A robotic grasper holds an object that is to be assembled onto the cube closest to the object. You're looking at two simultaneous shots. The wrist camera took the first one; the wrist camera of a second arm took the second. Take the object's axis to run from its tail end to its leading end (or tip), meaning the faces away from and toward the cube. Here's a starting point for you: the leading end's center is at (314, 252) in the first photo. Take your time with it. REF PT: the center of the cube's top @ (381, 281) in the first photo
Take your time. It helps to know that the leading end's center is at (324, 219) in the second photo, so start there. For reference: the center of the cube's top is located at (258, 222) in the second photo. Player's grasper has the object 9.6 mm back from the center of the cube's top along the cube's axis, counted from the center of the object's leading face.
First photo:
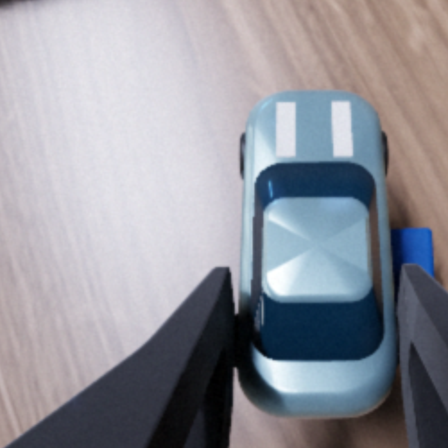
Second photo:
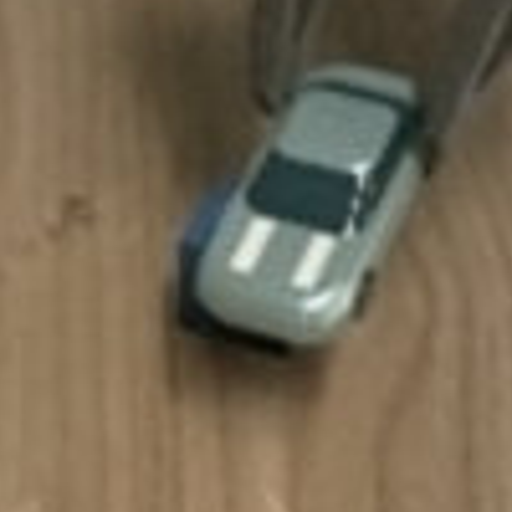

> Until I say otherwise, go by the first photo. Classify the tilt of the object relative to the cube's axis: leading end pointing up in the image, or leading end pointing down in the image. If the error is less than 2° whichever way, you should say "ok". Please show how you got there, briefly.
Leading end at (314, 252)
20 mm back along its center line: (316, 212)
If it were straight, that would be at (315, 235)
The difference has a component of 23.3 px up in the image
At about 5.25 px/mm, that's 23.3 / 5.25 = 4.4 mm
Its tail end leans asin(4.4 / 20) = 13° that way, so its leading end points down in the image
So: down

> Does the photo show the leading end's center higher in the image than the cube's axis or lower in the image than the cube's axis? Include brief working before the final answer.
Leading end at (314, 252), cube at (381, 281)
Gap along the axis ≈ 9.6 mm
Pushed straight on, it lands at (314, 259)
Its miss has a component of 23.2 px up in the image
Scale that way ≈ 4.28 px/mm
Offset = 23.2 / 4.28 = 5.4 mm
So: higher

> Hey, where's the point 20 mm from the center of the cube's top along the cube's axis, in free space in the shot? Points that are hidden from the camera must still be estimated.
(393, 270)

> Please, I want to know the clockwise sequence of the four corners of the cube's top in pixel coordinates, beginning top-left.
(324, 228), (433, 225), (439, 334), (327, 339)

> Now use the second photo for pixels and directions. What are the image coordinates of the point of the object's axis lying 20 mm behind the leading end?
(323, 152)

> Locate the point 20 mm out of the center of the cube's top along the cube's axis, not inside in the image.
(263, 144)

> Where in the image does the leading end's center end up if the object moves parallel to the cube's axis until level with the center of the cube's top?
(321, 256)

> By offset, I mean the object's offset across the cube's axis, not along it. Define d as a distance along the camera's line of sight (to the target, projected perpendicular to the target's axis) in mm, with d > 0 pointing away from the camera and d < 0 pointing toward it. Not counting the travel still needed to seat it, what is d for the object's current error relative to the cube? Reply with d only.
-9.8
